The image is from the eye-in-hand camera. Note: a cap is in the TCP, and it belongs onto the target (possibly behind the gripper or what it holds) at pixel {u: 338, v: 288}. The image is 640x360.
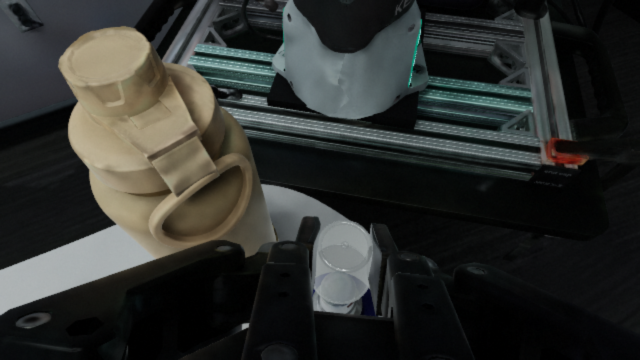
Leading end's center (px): (340, 272)
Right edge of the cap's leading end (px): (371, 277)
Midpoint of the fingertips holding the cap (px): (343, 242)
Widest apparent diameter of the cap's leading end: 62 px
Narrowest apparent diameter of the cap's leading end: 60 px
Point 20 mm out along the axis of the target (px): (339, 275)
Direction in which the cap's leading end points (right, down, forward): [-0.01, 0.52, 0.85]
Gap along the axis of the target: 18.3 mm
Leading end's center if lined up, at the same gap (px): (339, 277)
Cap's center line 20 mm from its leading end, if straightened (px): (342, 257)
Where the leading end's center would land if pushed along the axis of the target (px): (339, 284)
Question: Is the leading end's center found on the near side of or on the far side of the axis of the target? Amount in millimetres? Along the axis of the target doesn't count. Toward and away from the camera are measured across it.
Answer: 1.9 mm to the far side
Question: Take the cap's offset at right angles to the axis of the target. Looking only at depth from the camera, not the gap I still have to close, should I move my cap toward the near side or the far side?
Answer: Toward the near side.
